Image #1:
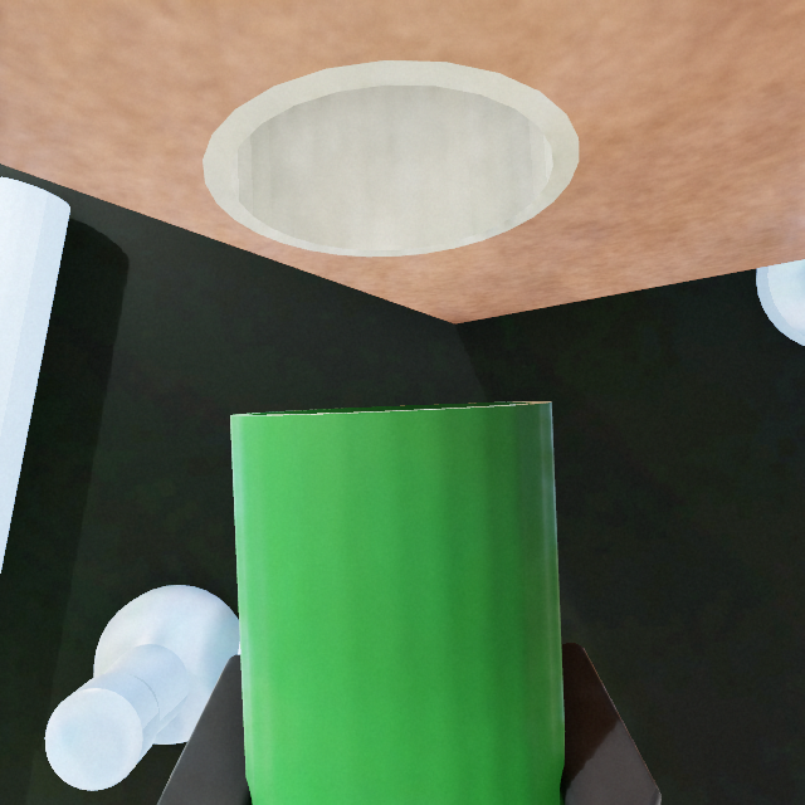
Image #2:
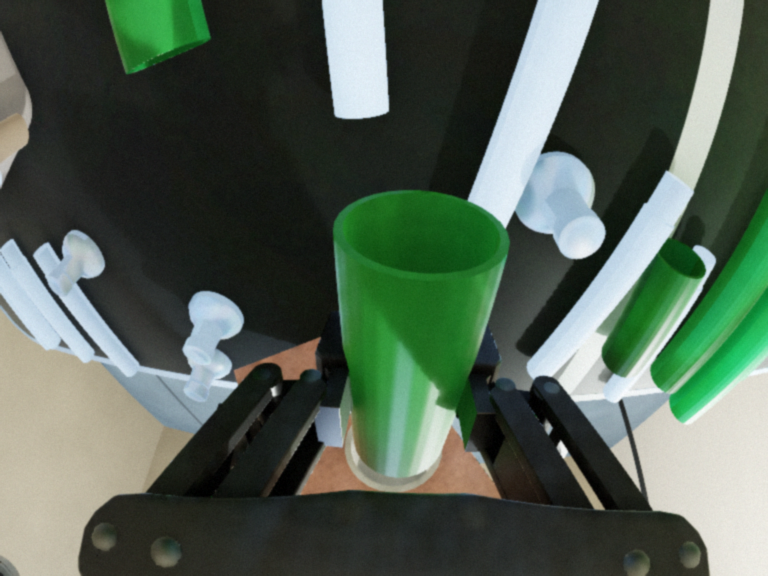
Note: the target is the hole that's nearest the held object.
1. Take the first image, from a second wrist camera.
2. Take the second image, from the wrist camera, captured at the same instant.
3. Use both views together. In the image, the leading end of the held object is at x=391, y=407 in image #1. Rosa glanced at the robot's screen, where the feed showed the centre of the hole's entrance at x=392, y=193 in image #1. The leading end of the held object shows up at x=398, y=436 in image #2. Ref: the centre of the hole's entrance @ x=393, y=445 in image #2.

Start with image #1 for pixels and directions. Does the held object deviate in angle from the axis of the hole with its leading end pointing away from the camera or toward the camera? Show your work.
If it were straight, the held object would be seen about 87° from end-on
It's seen about 91° from end-on
Its back end leans 91 - 87 = 4° away from the camera, so its leading end points toward the camera
So: Toward
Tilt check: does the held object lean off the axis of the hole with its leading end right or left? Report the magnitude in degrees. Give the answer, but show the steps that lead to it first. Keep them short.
Leading end at x=391, y=407
30 mm back along its center line: x=404, y=709
If it were straight, that would be at x=408, y=722
The difference has a component of 3.7 px left
At about 10.3 px/mm, that's 3.7 / 10.3 = 0.4 mm
Its back end leans asin(0.4 / 30) = 1° that way, so its leading end points right
So: Right, 1 degree
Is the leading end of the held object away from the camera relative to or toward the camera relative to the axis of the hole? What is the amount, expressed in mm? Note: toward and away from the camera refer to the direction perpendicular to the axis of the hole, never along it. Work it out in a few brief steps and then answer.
Image #1: leading end at x=391, y=407, hole at x=392, y=193
Image #2: leading end at x=398, y=436, hole at x=393, y=445
Let g be the gap along the axis, d the offset away from image #1's camera, and s the offset to the right in image #1
s ≈ -1.3 mm
In image #1 it looks 19.5 mm out along the axis: 0.89 g + 0.45 d + 0.01 s = 19.5
In image #2 it looks 3.5 mm out along the axis: 0.34 g + 0.94 d - 0.01 s = 3.5
Solving: g = 24.5 mm, d = -5.2 mm
So: Toward, 5.2 mm
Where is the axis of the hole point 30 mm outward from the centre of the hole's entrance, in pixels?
x=407, y=460
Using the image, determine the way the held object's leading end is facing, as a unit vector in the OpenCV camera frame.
[-0.04, -1.00, -0.01]
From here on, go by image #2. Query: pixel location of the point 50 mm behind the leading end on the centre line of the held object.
x=410, y=338
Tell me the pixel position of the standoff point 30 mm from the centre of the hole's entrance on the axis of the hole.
x=396, y=415
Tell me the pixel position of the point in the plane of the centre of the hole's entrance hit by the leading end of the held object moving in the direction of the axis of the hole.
x=396, y=457
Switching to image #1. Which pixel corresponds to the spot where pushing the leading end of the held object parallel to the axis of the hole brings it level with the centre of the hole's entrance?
x=379, y=169
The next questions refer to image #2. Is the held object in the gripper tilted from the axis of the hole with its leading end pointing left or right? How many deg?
Left, 1 degree
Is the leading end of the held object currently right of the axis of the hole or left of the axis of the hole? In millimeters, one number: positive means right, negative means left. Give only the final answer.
1.5
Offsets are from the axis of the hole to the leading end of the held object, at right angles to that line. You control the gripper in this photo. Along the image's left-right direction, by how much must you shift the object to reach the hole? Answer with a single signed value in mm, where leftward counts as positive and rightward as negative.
+1.5 mm
